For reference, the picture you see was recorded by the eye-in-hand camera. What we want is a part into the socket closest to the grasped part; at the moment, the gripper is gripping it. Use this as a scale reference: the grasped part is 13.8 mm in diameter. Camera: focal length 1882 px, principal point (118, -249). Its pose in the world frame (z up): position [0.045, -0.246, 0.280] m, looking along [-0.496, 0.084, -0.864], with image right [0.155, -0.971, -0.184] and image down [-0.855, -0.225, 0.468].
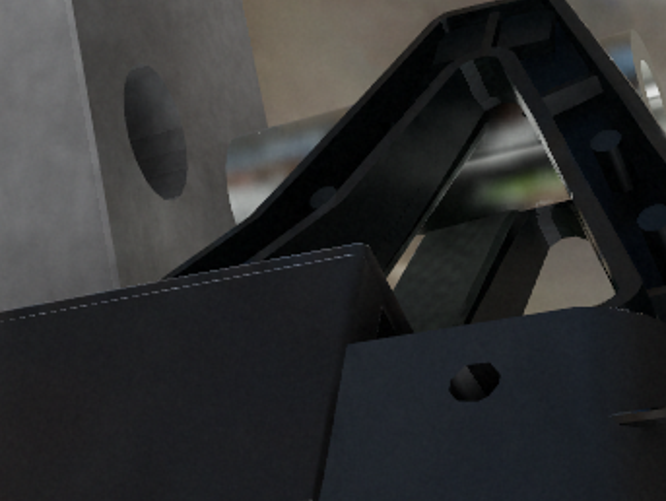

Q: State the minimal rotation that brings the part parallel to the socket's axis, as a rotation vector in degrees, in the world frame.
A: [-1, 0, 0]
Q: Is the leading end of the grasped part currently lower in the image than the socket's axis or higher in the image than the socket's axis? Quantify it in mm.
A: lower, 9.6 mm
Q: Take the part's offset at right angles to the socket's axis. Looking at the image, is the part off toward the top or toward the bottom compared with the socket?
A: It's off toward the bottom of the image.
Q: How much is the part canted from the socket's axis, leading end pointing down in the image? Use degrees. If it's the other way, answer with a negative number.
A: 0
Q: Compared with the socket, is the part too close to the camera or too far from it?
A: Too far
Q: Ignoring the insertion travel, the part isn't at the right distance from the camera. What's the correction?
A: Bring it closer to the camera.
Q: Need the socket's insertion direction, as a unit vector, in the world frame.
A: [-0.58, 0.82, 0.00]
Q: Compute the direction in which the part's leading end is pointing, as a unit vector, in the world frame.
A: [-0.58, 0.82, 0.01]
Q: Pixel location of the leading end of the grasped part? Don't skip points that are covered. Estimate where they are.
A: (255, 203)
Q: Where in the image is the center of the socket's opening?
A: (156, 131)
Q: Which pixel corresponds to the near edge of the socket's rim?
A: (128, 136)
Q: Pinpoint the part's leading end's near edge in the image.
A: (232, 210)
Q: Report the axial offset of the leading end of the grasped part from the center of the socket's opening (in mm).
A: 8.1 mm
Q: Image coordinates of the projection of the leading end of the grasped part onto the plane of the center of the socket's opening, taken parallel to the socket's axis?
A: (184, 220)
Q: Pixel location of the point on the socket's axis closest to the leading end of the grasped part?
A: (225, 112)
